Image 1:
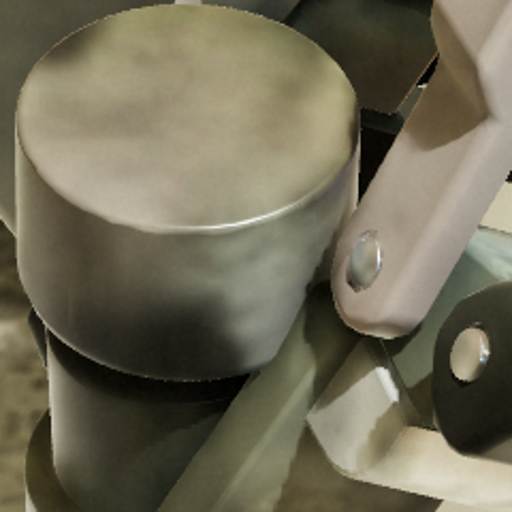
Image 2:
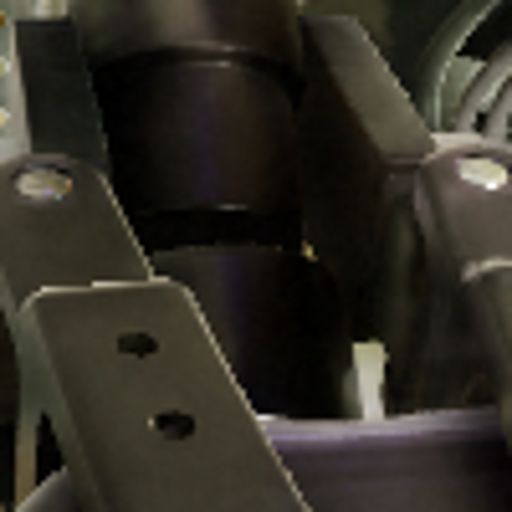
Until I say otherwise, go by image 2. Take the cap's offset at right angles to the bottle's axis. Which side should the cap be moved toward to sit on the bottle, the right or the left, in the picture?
left
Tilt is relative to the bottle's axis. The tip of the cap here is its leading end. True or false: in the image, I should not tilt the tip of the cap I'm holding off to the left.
True
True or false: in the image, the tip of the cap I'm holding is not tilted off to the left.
False
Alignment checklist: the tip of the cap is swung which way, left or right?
left
